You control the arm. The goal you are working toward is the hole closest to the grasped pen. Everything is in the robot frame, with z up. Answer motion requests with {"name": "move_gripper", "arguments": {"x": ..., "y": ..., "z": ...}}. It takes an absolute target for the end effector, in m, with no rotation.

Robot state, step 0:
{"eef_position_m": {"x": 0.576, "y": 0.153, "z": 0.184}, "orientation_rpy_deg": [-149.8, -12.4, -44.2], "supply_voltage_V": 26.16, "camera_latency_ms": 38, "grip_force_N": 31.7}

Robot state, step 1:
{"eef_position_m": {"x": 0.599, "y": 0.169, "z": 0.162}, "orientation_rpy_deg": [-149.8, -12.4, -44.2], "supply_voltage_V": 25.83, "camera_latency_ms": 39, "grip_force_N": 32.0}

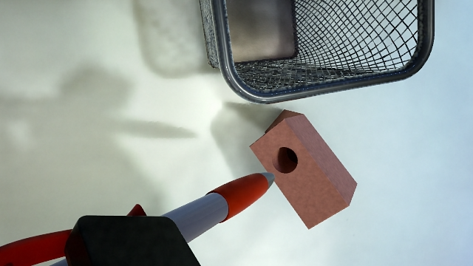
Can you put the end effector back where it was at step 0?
{"name": "move_gripper", "arguments": {"x": 0.576, "y": 0.153, "z": 0.184}}
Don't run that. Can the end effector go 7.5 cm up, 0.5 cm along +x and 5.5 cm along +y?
{"name": "move_gripper", "arguments": {"x": 0.604, "y": 0.224, "z": 0.237}}
